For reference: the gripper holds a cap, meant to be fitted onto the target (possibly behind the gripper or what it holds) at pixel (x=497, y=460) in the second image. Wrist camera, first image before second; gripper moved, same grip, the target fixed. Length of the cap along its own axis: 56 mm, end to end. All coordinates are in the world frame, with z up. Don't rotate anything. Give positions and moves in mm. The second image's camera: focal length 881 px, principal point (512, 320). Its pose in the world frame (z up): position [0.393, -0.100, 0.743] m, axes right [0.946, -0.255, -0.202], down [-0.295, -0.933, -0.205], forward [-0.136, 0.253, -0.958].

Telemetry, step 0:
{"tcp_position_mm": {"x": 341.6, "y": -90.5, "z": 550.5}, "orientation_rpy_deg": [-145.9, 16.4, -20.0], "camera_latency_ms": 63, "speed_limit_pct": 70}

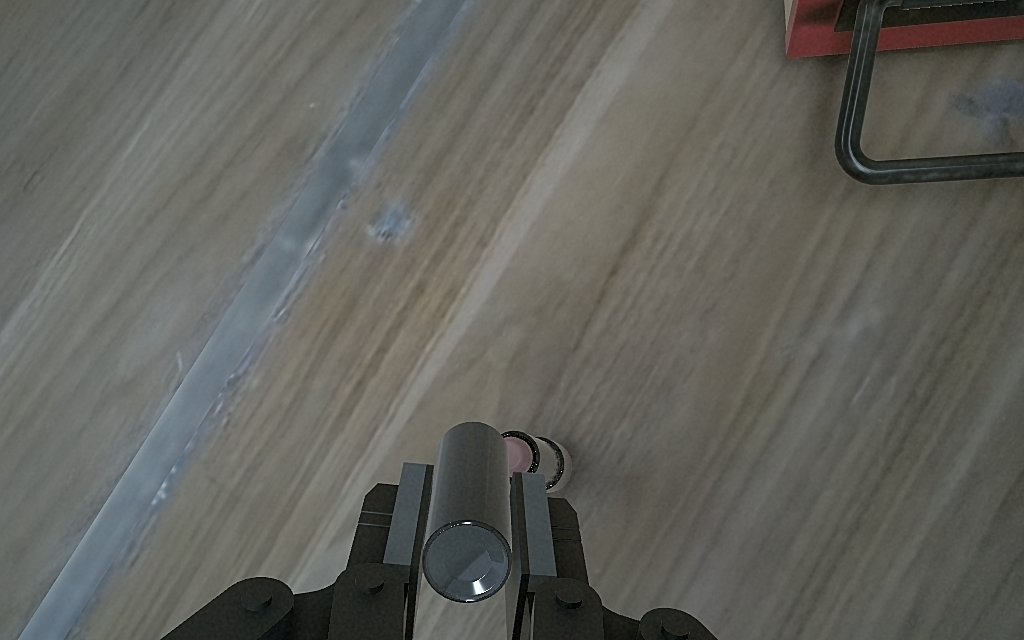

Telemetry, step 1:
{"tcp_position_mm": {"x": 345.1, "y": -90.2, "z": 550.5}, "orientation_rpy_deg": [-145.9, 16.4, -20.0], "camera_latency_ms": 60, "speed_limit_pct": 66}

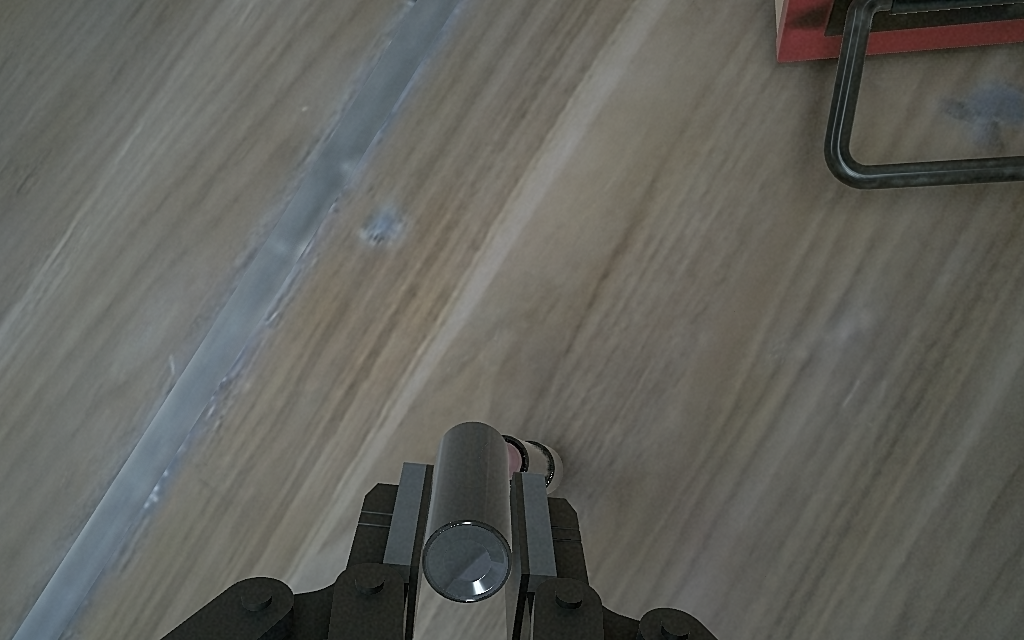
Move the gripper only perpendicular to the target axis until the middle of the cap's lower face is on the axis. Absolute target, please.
{"x": 345.4, "y": -90.2, "z": 550.5}
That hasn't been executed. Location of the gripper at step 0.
{"x": 341.6, "y": -90.5, "z": 550.5}
